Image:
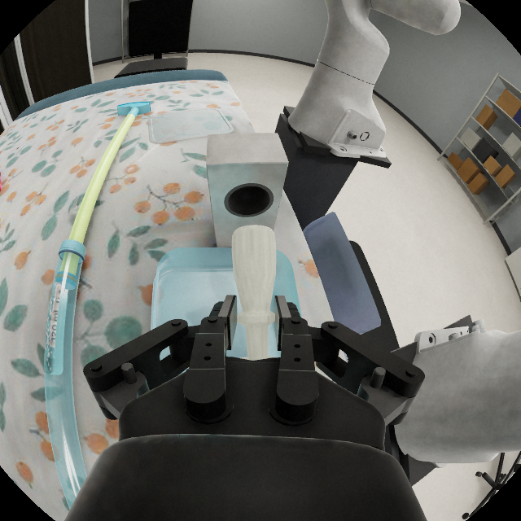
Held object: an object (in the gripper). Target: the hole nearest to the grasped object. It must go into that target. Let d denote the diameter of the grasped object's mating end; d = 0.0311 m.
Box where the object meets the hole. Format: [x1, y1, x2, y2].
[150, 190, 420, 460]
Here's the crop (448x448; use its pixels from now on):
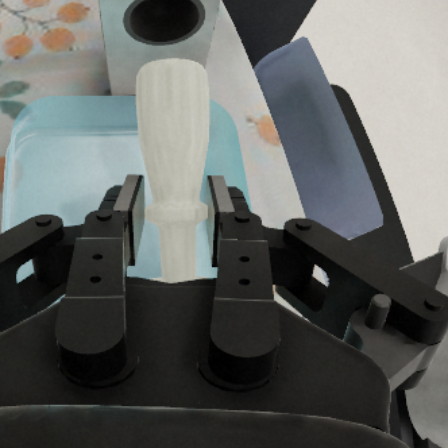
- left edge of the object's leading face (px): (139, 69)
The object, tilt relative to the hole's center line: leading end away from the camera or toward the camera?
toward
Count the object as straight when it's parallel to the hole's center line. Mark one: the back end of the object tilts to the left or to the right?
left
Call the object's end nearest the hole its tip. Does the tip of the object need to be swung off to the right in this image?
No.
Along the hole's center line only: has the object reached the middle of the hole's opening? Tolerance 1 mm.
no
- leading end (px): (171, 68)
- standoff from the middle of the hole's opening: 28.5 mm
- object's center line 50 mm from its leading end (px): (175, 185)
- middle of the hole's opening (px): (164, 19)
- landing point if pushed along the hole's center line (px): (164, 20)
